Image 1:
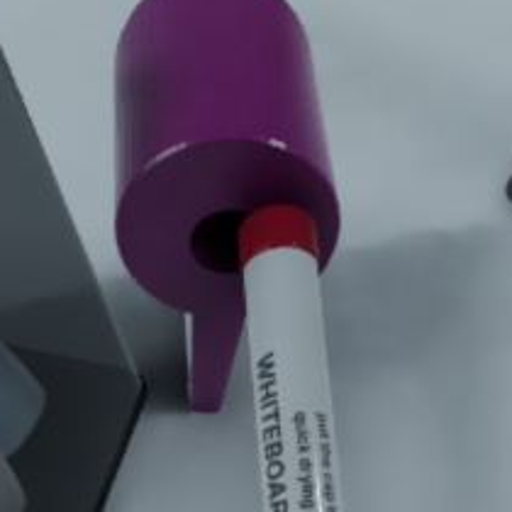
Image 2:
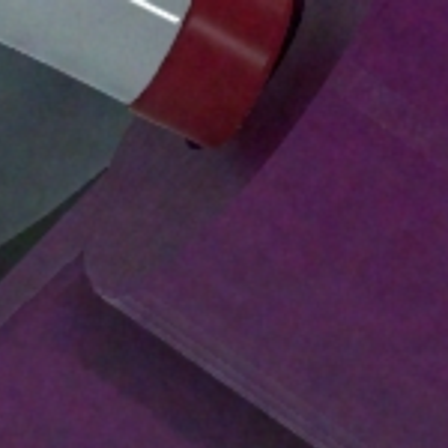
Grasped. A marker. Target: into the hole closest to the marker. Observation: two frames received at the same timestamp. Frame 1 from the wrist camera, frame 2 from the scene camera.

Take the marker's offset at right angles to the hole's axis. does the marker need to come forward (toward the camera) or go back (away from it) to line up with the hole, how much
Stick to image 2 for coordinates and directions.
back, 9.0 mm
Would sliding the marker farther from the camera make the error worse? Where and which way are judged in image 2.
No
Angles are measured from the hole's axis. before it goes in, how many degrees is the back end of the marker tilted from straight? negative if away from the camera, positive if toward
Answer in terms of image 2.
-4.8°
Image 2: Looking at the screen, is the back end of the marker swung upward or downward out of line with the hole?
downward
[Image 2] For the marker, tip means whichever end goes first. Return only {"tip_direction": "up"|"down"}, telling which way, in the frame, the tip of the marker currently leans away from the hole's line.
{"tip_direction": "up"}
